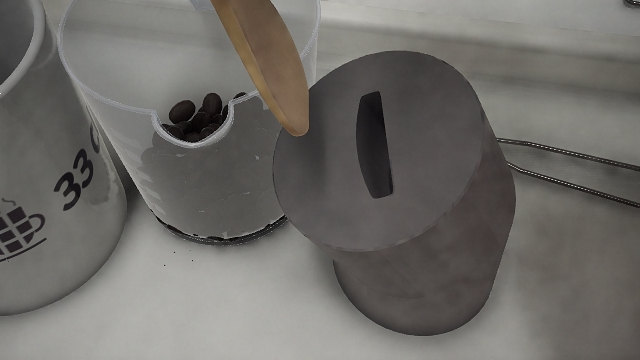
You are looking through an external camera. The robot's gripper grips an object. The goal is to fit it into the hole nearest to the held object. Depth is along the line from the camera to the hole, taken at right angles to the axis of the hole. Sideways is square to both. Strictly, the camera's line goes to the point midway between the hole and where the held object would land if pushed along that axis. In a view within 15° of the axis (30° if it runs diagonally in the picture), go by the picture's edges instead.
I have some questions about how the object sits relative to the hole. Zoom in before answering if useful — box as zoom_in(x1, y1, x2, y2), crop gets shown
zoom_in(150, 0, 470, 320)
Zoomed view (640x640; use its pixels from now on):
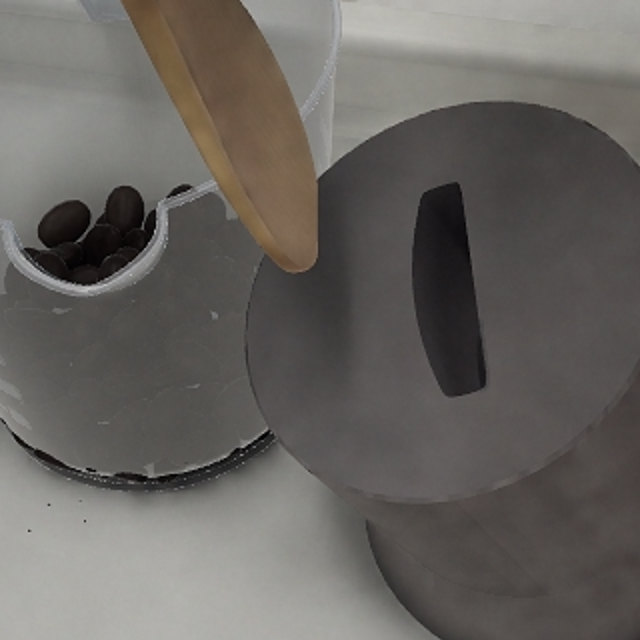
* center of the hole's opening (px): [443, 288]
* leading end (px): [311, 225]
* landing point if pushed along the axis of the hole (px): [392, 320]
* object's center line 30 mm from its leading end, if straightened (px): [196, 92]

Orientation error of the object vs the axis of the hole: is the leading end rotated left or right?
left

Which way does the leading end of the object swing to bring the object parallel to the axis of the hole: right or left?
right

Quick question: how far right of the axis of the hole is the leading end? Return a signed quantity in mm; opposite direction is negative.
-8.5

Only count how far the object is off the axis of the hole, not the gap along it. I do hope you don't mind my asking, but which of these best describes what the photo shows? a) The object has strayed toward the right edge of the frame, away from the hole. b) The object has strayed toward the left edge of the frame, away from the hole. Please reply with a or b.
b

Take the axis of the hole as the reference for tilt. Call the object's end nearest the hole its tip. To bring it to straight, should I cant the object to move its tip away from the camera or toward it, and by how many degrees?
Tip away from the camera, 5°

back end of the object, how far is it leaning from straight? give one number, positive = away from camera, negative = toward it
+5°
